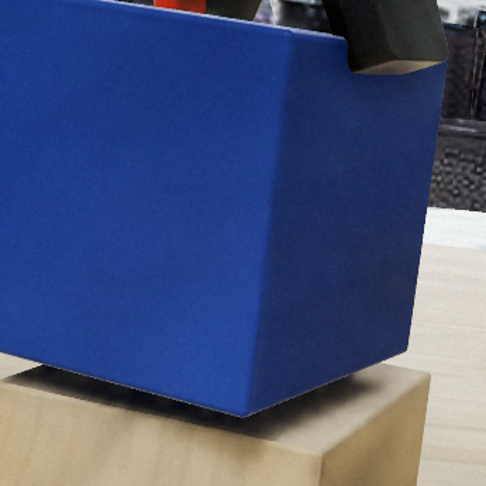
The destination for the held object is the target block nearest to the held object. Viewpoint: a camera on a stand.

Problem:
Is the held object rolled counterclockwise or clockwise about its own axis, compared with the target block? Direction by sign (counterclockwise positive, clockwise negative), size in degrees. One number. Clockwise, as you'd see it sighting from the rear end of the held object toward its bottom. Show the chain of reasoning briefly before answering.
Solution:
Across its bottom, its midline runs from [60, 313] to [337, 383]
Matched to the target block, that would run from [48, 316] to [346, 378]
So it's rolled about 7° clockwise
=> -7
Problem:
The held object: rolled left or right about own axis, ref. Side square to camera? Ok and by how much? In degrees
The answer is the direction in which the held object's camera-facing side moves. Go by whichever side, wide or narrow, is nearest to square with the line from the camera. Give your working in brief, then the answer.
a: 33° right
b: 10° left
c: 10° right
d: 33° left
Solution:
Across its bottom, its midline runs from [60, 313] to [337, 383]
Square to the camera, that would run from [19, 331] to [356, 360]
So it's rolled about 33° left
=> d
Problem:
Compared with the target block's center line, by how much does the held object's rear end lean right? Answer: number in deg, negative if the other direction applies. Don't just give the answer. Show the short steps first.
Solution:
Bottom at [193, 346]
50 mm back along its center line: [229, 25]
If it were straight, that would be at [227, 25]
The difference has a component of 2.4 px right
At about 6.9 px/mm, that's 2.4 / 6.9 = 0.3 mm
Its rear end leans asin(0.3 / 50) = 0° that way
=> 0
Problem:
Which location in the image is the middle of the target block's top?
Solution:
[233, 375]
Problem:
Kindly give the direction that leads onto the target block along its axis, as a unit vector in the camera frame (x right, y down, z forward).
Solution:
[-0.14, 0.98, 0.15]
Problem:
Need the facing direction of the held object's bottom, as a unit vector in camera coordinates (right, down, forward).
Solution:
[-0.15, 0.98, 0.15]
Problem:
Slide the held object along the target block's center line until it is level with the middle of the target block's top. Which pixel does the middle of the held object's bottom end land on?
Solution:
[190, 374]
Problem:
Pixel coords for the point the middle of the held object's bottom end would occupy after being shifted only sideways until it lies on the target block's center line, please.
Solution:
[237, 348]
